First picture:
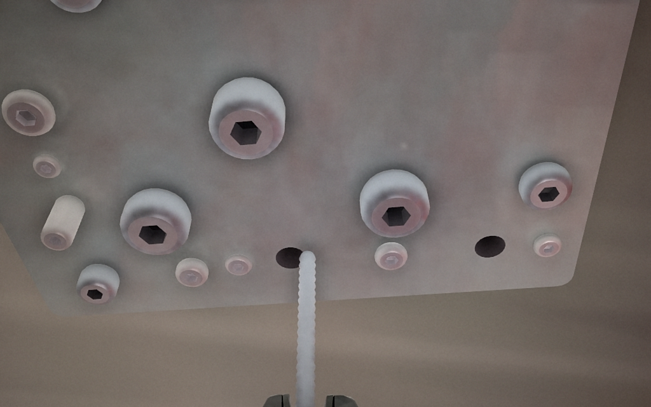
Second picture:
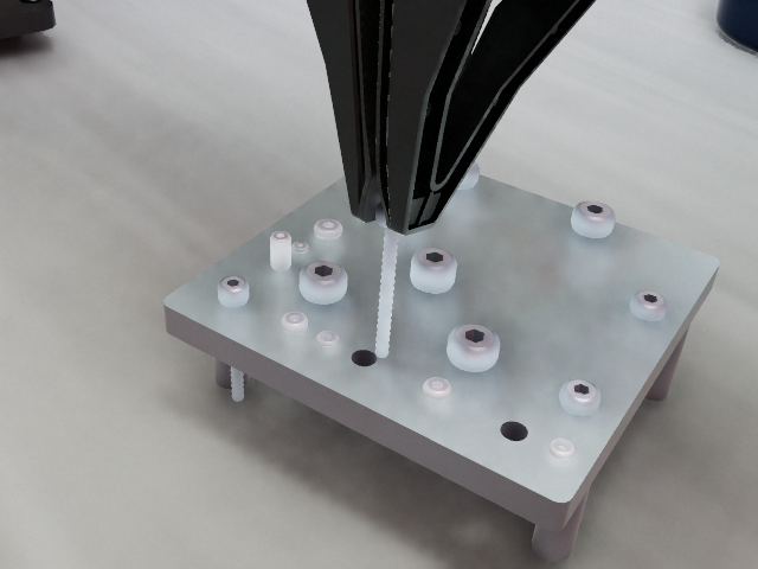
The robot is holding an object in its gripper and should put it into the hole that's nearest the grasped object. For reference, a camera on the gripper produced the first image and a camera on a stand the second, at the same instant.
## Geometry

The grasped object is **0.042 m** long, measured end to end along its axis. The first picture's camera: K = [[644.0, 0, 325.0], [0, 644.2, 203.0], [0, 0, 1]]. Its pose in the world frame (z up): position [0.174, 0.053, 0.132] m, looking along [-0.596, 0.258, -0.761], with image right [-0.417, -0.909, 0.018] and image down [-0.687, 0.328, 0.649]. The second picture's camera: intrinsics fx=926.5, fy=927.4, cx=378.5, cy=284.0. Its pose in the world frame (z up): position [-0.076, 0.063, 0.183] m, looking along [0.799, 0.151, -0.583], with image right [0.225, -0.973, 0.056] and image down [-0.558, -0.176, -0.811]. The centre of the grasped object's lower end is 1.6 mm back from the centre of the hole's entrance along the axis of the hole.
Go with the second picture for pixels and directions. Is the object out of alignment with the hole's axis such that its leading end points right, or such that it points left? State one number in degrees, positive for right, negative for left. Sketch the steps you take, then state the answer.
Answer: Leading end at [381, 354]
30 mm back along its center line: [390, 248]
If it were straight, that would be at [389, 249]
The difference has a component of 0.8 px right
At about 4.54 px/mm, that's 0.8 / 4.54 = 0.2 mm
Its tail end leans asin(0.2 / 30) = 0° that way
Answer: 0
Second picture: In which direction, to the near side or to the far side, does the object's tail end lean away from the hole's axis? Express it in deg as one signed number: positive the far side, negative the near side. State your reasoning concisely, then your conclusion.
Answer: If it were straight, the object would be seen about 50° from end-on
It's seen about 51° from end-on
Its tail end leans 51 - 50 = 1° to the far side, so its leading end points to the near side
Answer: 1
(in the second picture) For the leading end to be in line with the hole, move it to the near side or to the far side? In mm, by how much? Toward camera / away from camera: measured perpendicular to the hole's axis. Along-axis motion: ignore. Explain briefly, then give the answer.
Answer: The second picture: leading end at [381, 354], hole at [364, 358]
The first picture: leading end at [307, 255], hole at [290, 258]
Let g be the gap along the axis, d the offset away from the second picture's camera, and s the offset to the right in the second picture
s ≈ 4.1 mm
In the second picture it looks 1.1 mm out along the axis: 0.76 g + 0.65 d - 0.01 s = 1.1
In the first picture it looks -0.6 mm out along the axis: 0.71 g - 0.55 d - 0.44 s = -0.6
Solving: g = 1.6 mm, d = -0.1 mm
Answer: 0.1 mm to the far side
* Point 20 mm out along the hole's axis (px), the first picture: [288, 337]
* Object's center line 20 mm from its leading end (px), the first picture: [306, 334]
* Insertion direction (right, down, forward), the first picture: [-0.02, -0.65, 0.76]
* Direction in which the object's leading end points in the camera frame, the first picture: [-0.01, -0.63, 0.77]
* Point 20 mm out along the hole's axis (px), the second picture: [368, 290]
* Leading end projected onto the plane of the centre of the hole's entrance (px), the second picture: [381, 359]
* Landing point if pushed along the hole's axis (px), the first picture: [307, 250]
